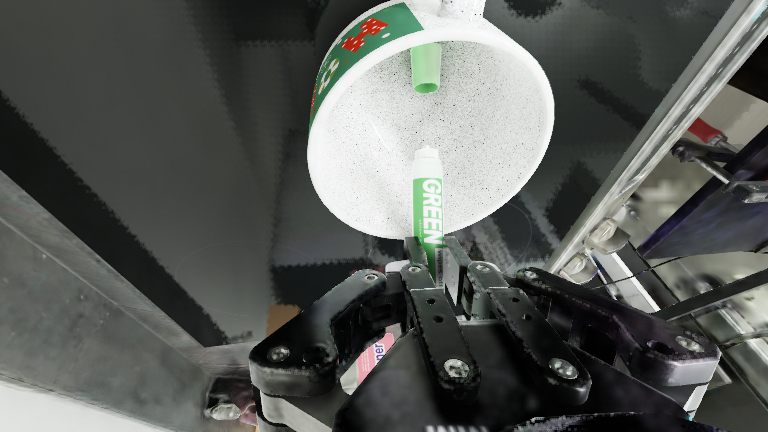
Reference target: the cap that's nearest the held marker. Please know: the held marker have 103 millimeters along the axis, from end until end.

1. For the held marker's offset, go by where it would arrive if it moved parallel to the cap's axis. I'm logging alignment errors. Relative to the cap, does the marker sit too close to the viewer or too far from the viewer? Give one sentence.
It sits too close to the viewer.
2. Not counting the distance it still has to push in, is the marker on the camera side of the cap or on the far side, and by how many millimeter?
On the camera side, 5 mm.
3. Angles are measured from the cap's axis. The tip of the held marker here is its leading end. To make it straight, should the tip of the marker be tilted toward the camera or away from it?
The tip should be tilted 5° toward the camera.
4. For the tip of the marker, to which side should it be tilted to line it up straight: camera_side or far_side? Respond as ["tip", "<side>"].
["tip", "camera_side"]
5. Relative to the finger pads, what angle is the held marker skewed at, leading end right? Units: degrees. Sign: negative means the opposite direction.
0
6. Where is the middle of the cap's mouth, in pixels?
[426, 88]
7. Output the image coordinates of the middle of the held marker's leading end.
[426, 145]
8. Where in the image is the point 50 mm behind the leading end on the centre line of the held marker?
[427, 230]
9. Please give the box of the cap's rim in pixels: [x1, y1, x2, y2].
[414, 83, 438, 93]
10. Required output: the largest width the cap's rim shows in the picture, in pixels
24 px
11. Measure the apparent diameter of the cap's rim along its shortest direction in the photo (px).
10 px
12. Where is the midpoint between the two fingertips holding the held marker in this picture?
[428, 253]
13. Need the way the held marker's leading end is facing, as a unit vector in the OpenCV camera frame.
[0.00, -1.00, 0.08]
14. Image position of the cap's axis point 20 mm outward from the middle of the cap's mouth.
[426, 121]
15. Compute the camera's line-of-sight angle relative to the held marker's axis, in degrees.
72°
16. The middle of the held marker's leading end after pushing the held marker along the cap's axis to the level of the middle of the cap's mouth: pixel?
[426, 84]
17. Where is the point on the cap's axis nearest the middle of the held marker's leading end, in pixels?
[426, 147]
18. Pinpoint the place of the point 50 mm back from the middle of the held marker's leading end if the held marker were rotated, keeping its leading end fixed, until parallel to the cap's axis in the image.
[426, 230]
